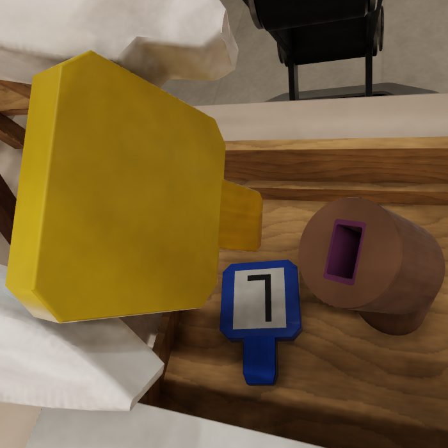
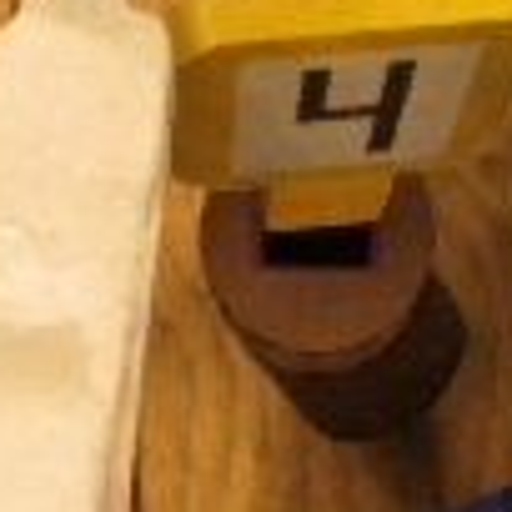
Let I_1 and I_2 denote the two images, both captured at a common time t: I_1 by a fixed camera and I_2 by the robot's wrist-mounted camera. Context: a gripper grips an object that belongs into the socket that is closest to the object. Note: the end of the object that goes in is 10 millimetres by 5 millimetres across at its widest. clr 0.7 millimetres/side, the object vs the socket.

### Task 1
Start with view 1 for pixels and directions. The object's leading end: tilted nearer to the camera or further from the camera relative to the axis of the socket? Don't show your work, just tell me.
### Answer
Further
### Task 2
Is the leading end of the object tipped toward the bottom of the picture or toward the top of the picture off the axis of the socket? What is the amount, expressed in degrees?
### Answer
Up, 2°
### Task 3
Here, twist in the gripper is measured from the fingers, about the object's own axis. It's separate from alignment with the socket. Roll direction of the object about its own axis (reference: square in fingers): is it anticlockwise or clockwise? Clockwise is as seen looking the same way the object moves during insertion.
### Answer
Anticlockwise
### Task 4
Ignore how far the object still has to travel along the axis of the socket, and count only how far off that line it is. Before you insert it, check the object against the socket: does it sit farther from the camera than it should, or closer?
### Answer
Farther
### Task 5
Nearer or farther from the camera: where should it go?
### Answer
nearer
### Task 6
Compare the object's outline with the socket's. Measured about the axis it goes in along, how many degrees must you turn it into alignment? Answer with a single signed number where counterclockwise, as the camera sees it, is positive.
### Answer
-9 degrees
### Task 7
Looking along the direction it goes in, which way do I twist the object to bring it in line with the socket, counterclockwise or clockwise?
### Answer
Twist it 9° clockwise.
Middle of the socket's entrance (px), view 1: [344, 251]
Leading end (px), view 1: [254, 223]
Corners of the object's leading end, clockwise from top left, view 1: [246, 198], [266, 197], [263, 249], [243, 249]
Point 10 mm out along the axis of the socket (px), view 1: [318, 243]
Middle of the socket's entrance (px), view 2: [316, 235]
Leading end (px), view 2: [316, 210]
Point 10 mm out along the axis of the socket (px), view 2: [318, 219]
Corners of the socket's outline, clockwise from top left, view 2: [262, 203], [372, 206], [371, 267], [260, 263]
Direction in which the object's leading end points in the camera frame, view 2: [-0.03, 0.37, 0.93]
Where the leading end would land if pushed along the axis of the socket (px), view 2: [313, 255]
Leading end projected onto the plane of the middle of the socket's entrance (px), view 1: [336, 248]
